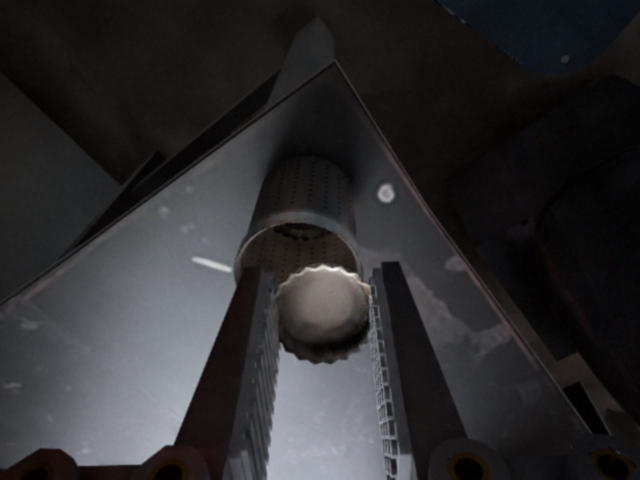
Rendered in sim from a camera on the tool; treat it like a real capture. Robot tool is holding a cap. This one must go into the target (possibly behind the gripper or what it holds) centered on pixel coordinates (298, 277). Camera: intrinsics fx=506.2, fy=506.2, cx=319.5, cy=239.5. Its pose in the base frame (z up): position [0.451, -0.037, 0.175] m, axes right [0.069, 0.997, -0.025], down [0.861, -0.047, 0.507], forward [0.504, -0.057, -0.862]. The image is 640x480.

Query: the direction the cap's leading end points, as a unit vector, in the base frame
[0.15, -0.02, -0.99]
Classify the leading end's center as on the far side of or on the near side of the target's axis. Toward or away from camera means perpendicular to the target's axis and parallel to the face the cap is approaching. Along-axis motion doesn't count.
near side
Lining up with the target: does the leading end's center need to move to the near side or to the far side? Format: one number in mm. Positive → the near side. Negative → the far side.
-1.9
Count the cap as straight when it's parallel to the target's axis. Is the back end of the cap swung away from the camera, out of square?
No
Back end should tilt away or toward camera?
away
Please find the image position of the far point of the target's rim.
[295, 326]
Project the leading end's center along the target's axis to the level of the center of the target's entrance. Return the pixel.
[324, 274]
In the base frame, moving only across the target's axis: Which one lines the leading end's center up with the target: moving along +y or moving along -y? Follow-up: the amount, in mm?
7.8 mm -y
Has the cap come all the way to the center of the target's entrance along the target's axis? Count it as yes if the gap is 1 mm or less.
no
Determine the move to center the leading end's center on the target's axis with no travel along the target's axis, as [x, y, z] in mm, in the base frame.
[0.8, -7.8, 0.0]
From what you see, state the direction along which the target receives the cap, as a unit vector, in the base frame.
[0.00, 0.00, -1.00]
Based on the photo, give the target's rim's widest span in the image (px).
126
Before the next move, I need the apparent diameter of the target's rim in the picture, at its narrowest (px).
103
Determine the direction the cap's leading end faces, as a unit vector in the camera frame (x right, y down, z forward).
[0.02, -0.38, 0.93]
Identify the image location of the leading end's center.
[323, 304]
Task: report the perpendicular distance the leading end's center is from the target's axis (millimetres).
7.9
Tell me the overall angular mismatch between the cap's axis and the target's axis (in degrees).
8
